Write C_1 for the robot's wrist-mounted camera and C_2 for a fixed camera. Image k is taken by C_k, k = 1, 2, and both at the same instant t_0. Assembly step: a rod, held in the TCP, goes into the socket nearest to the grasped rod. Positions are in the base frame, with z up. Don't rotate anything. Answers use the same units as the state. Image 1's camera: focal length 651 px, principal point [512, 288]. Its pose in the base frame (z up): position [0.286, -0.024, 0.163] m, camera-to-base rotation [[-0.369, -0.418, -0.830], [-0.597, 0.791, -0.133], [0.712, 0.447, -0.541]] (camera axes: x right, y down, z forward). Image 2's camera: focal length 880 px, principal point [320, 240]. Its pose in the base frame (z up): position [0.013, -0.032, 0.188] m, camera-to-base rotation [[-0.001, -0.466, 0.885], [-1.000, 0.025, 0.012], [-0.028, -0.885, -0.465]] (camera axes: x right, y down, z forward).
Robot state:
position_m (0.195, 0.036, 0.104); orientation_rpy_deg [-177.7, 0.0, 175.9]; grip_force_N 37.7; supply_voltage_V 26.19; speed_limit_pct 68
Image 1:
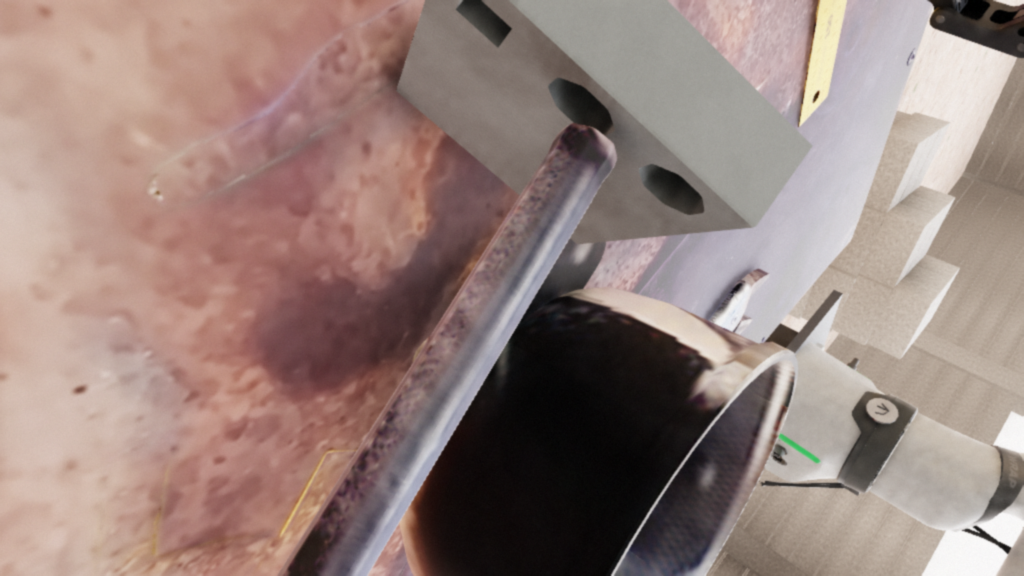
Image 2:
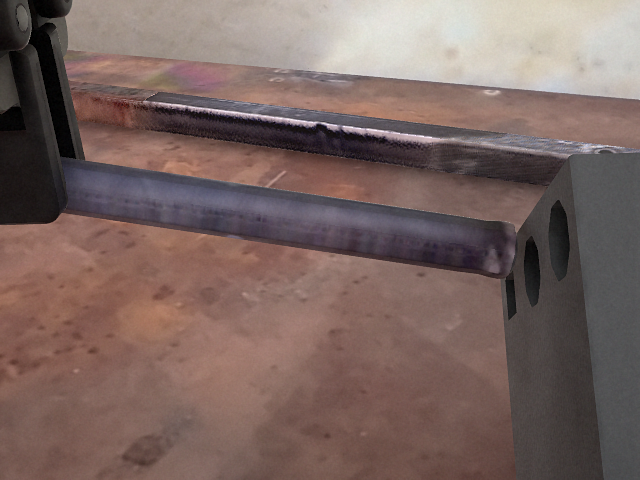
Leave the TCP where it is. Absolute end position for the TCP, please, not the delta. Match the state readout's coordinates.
(0.195, 0.036, 0.104)
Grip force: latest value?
37.7 N
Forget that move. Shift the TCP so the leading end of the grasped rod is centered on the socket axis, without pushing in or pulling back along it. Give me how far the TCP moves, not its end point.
(0.001, 0.000, -0.006)
